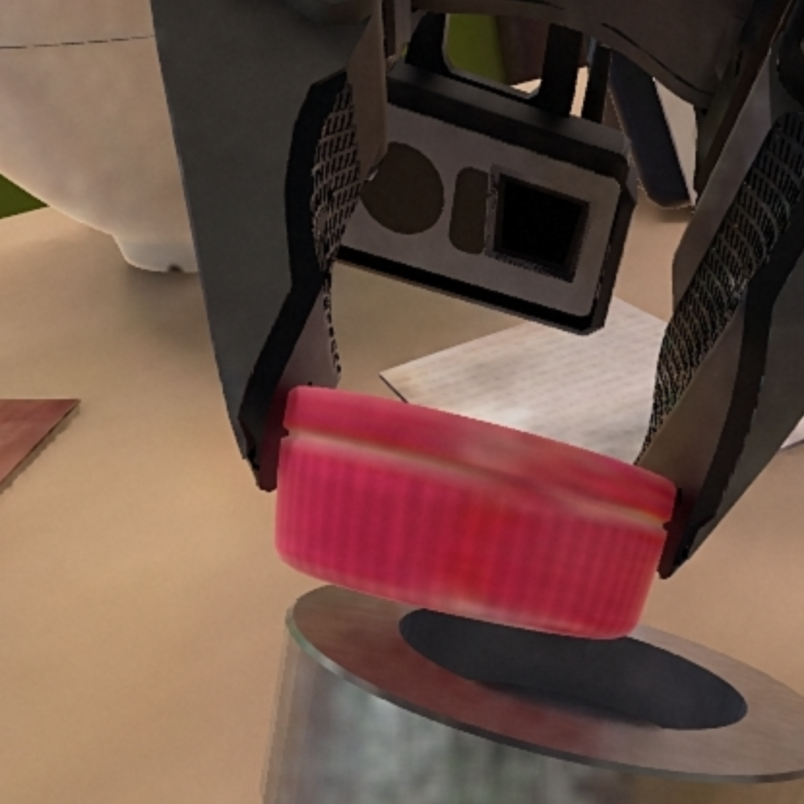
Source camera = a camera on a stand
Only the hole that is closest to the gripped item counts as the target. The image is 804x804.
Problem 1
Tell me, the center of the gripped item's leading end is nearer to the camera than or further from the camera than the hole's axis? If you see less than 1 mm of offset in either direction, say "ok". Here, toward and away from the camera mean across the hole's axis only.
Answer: Nearer
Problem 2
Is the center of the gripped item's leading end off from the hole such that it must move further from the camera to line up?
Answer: Yes
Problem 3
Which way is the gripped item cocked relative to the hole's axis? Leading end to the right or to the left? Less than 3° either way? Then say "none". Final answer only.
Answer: none
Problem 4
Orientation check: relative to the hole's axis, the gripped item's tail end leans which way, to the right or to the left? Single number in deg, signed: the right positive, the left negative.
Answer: -1
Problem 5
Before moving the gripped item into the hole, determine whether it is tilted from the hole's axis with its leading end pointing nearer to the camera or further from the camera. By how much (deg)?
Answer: Nearer, 8°
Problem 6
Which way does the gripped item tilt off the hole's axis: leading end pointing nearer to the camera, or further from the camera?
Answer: Nearer
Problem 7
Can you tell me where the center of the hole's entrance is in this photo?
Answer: (578, 661)
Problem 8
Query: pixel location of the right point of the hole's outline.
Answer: (745, 700)
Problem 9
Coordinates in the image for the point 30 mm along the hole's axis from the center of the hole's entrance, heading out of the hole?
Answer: (641, 405)
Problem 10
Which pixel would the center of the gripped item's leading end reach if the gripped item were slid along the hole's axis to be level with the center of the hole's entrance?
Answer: (452, 641)
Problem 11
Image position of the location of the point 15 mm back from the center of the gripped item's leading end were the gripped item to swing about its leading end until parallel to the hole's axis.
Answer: (488, 466)
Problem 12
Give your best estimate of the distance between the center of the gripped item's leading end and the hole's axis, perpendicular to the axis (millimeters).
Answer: 15.2 mm
